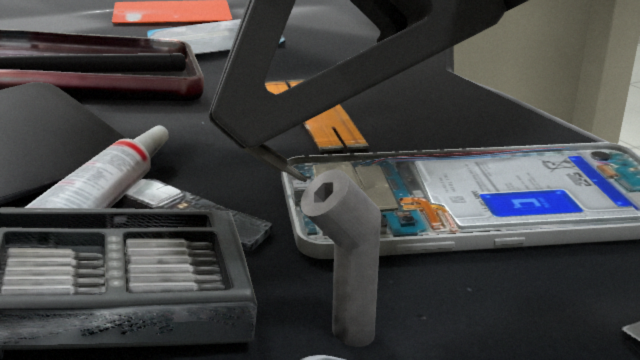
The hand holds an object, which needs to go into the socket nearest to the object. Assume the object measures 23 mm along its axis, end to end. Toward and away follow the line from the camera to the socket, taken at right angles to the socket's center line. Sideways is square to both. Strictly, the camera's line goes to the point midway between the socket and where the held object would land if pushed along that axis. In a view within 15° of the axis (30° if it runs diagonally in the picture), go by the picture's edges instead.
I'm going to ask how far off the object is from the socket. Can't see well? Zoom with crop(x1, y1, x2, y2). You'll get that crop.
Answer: crop(220, 90, 350, 220)
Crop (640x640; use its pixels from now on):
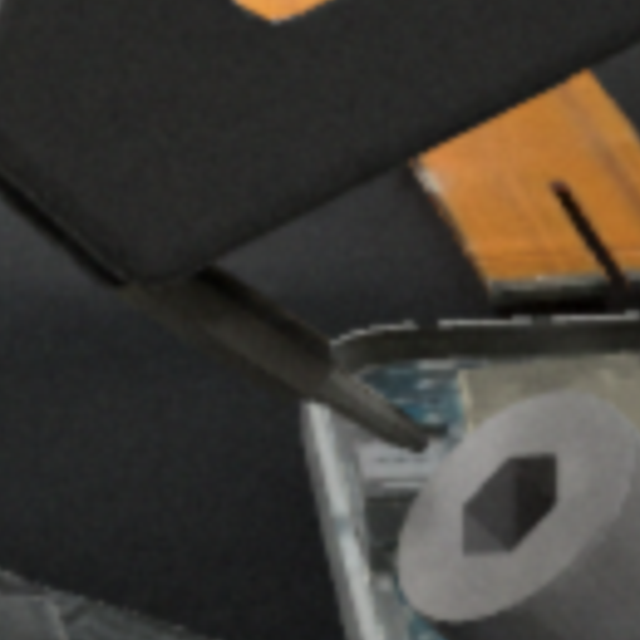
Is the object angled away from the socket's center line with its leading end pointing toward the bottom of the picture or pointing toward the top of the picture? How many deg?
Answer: 10° up
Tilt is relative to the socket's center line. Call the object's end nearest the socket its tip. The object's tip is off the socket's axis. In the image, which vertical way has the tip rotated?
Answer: Up
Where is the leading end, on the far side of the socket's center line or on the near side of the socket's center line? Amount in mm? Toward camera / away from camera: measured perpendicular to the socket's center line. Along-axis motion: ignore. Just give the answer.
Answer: 9.5 mm to the far side
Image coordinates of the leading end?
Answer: (422,445)
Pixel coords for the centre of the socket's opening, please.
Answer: (509,504)
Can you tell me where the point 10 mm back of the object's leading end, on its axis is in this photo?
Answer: (300,366)
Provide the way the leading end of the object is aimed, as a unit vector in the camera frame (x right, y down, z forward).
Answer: [0.69, 0.45, 0.56]
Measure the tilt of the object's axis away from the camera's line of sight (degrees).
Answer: 57
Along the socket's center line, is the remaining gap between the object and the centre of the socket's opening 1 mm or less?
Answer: Yes
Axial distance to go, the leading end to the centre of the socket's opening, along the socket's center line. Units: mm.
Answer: 0.7 mm
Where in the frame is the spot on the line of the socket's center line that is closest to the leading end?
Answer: (502,496)
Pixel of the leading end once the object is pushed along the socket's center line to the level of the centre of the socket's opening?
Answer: (430,452)
